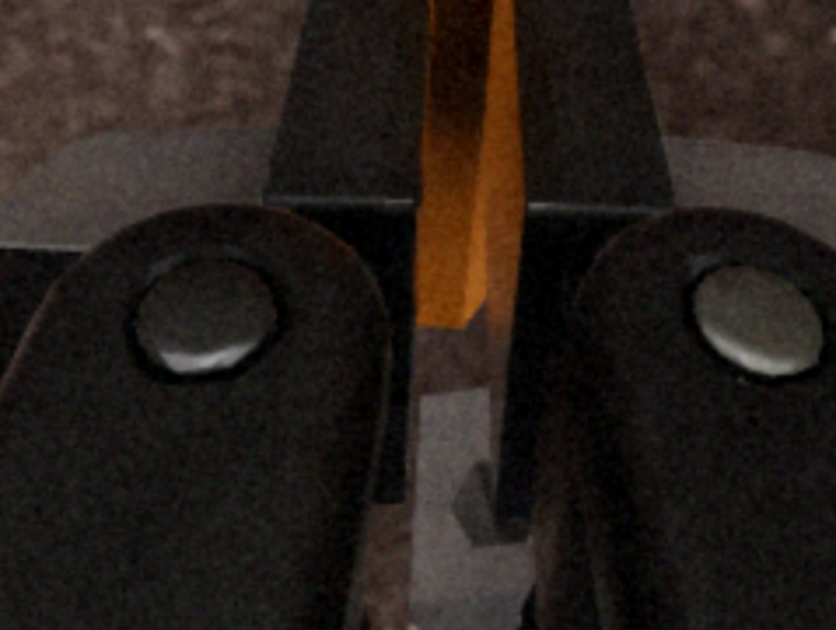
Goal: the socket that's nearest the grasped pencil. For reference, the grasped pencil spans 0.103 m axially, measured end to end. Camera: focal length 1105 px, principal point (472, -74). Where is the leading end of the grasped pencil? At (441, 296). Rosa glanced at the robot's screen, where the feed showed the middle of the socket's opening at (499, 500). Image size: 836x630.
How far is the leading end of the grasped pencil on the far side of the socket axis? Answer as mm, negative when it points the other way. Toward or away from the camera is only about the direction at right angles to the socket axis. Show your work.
Leading end at (441, 296), socket at (499, 500)
Gap along the axis ≈ 25.9 mm
Pushed straight in, it lands at (496, 479)
Its miss has a component of 21.3 px further from the camera
Scale that way ≈ 9.28 px/mm
Offset = 21.3 / 9.28 = 2.3 mm
So: +2.3
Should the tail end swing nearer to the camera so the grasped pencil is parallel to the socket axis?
no
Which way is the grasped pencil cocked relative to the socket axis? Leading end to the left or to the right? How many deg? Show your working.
Leading end at (441, 296)
30 mm back along its center line: (463, 11)
If it were straight, that would be at (356, 15)
The difference has a component of 103.0 px to the right
At about 13.4 px/mm, that's 103.0 / 13.4 = 7.7 mm
Its tail end leans asin(7.7 / 30) = 15° that way, so its leading end points to the left
So: 15 deg left
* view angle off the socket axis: 35 deg
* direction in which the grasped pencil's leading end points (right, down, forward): [-0.07, 0.87, 0.49]
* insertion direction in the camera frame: [0.20, 0.86, 0.47]
